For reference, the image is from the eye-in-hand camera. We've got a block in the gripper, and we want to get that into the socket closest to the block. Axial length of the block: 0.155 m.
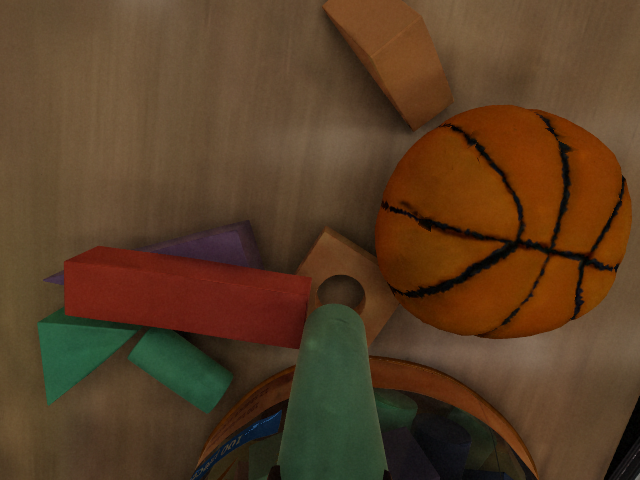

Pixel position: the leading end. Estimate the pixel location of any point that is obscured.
[334, 331]

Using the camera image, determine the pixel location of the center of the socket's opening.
[339, 299]

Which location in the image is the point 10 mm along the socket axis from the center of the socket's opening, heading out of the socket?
[339, 305]

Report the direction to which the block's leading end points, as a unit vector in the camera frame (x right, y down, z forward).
[0.04, -0.22, 0.97]

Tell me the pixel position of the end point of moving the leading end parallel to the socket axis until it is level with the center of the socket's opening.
[336, 296]

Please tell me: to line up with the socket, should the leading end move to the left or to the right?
right

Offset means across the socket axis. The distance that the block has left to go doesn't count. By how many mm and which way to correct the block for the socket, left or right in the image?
3 mm right

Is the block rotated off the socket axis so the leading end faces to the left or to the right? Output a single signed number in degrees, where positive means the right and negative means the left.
-1.0

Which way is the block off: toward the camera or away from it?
Toward the camera, 2 mm.
